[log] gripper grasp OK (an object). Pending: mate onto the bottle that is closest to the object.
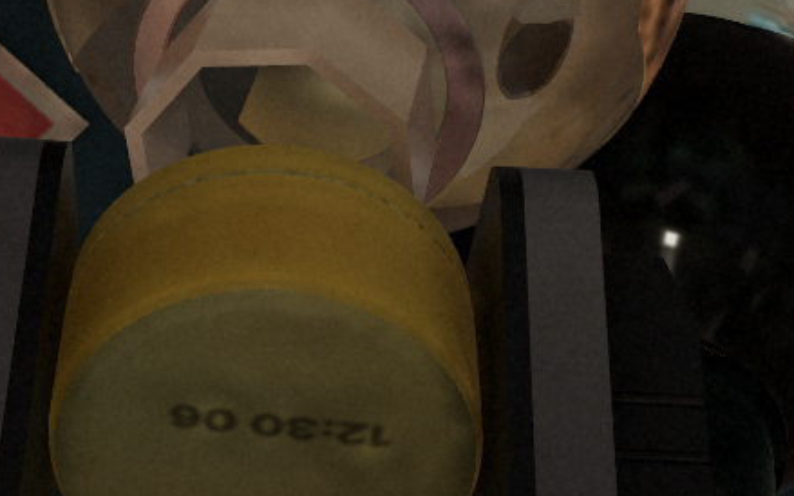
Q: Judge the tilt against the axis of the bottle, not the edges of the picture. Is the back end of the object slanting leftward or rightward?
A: It slants rightward.
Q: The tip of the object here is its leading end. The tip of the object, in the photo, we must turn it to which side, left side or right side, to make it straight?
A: right
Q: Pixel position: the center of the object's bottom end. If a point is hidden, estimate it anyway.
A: (269, 309)
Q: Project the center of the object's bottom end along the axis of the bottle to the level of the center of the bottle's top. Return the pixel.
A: (304, 201)
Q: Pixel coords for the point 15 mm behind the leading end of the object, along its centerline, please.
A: (263, 441)
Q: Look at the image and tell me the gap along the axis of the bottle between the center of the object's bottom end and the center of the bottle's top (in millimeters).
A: 15 mm
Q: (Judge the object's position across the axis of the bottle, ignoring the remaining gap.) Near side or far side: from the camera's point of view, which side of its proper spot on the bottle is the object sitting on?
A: Far side
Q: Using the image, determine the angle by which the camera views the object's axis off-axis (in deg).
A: 37°
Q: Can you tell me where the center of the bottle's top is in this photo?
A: (270, 177)
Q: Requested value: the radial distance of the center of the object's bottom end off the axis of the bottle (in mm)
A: 3 mm
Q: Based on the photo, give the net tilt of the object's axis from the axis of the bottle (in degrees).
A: 10°
